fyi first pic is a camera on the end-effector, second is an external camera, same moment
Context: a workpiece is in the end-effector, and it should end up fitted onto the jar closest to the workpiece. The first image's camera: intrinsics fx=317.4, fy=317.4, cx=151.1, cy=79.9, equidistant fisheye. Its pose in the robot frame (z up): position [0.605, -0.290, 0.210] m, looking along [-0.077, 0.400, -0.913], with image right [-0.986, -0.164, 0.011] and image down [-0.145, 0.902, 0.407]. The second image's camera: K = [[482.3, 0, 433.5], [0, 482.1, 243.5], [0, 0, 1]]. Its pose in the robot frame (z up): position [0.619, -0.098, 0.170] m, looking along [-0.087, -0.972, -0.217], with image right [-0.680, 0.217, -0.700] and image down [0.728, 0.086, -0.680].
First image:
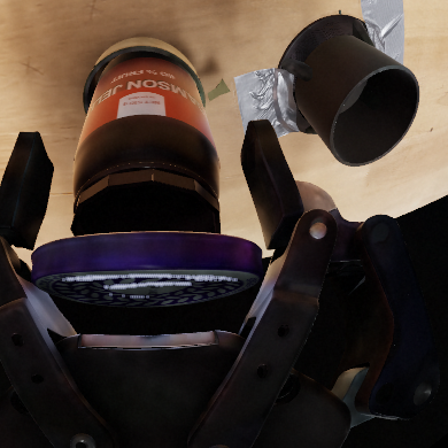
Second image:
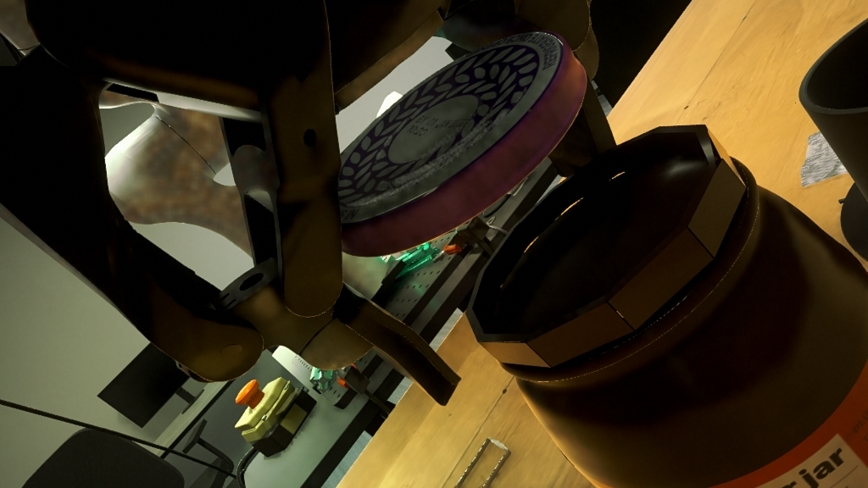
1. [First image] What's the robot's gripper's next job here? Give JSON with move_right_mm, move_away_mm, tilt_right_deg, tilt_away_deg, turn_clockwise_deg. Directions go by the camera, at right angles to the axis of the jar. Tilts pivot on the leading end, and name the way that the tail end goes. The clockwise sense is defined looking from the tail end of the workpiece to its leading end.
{"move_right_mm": 0.0, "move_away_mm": 19.0, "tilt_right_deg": -1, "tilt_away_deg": -18, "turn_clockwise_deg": 0}
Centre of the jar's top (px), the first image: (147, 235)
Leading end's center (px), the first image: (147, 269)
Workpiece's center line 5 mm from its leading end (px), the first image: (147, 284)
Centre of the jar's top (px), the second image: (573, 227)
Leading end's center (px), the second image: (446, 149)
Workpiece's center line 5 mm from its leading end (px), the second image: (434, 132)
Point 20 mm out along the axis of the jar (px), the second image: (508, 157)
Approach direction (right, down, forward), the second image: [0.70, 0.68, 0.22]
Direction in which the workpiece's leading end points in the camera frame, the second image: [0.55, 0.67, 0.49]
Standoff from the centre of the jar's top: 2.8 cm
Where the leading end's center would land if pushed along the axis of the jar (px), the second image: (526, 232)
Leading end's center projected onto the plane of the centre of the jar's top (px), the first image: (146, 203)
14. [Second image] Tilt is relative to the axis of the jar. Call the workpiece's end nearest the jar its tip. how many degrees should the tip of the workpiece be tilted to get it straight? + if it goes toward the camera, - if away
+16°
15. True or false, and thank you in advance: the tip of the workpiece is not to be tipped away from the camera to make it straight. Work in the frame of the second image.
True
